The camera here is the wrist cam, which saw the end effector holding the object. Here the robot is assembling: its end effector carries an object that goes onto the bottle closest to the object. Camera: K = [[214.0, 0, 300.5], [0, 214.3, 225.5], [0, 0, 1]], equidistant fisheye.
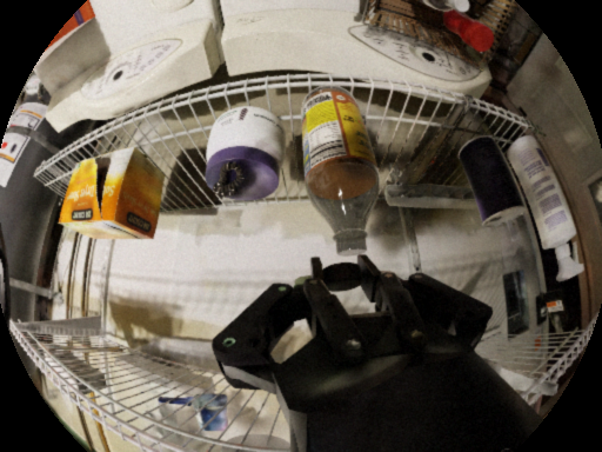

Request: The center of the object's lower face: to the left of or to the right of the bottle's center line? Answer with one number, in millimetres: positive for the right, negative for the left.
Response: -9.7
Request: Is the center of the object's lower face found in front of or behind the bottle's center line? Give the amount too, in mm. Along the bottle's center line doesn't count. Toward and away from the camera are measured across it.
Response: Can't tell exactly from this view: probably between 19.0 mm in front and 3.0 mm in front. A closer look or another angle would help.
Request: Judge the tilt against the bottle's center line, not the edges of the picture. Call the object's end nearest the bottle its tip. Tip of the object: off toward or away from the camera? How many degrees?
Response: Away, 12°
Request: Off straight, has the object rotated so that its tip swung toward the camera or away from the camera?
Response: Away from the camera
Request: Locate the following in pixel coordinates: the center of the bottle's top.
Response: (351, 253)
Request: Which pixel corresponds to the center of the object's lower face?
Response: (340, 270)
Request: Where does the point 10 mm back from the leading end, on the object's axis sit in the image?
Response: (342, 282)
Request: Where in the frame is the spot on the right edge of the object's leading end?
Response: (360, 267)
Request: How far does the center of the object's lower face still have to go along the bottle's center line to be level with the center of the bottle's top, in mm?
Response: 14.5 mm
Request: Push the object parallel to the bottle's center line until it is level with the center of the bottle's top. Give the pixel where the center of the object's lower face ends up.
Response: (339, 252)
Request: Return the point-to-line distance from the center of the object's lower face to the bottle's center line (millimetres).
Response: 12.0 mm
